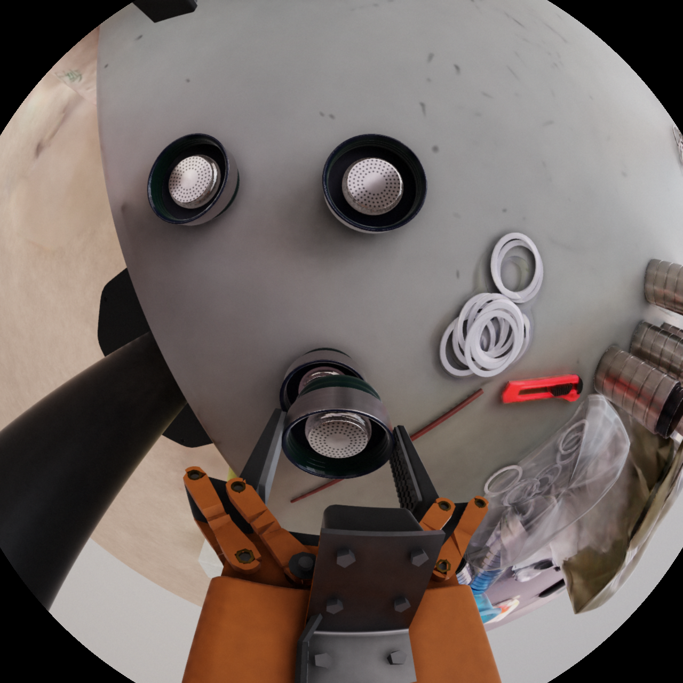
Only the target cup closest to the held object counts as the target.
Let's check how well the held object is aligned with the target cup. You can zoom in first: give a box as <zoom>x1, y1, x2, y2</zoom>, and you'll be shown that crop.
<zoom>230, 290, 420, 480</zoom>
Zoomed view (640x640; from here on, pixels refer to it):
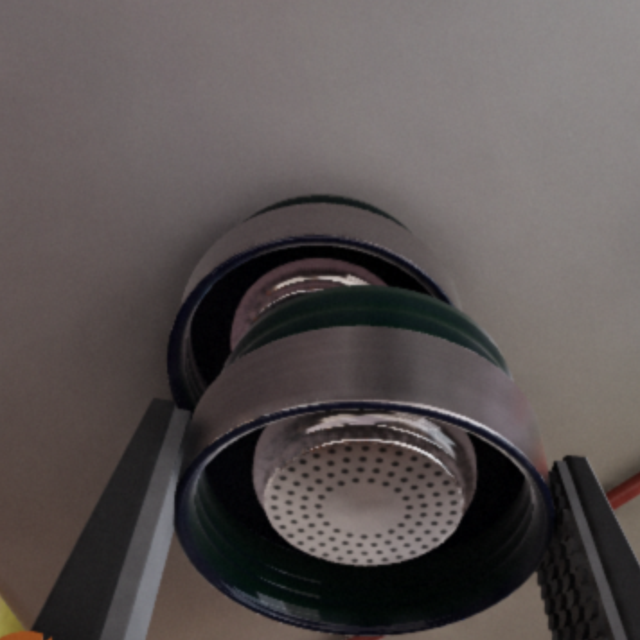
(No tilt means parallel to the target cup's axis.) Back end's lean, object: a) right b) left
b
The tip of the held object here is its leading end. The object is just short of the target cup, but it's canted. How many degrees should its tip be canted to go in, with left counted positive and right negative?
+2°
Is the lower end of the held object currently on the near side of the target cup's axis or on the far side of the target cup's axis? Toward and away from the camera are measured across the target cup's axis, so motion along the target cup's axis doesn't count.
Near side
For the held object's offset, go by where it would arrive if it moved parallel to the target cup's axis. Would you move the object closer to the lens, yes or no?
No
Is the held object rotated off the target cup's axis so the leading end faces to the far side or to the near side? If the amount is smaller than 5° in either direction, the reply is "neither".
Near side
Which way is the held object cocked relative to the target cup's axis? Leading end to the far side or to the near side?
Near side
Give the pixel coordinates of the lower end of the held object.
(366, 397)
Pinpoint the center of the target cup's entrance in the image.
(318, 376)
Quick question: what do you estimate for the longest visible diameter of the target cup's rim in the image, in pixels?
289 px
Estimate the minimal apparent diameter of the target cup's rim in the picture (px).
245 px
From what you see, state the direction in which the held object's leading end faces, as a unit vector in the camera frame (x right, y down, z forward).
[0.01, -0.49, 0.87]
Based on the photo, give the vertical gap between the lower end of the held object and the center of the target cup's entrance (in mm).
13.7 mm
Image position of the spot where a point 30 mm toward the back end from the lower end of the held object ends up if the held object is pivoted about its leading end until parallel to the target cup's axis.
(370, 487)
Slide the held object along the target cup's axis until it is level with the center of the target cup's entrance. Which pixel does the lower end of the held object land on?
(365, 364)
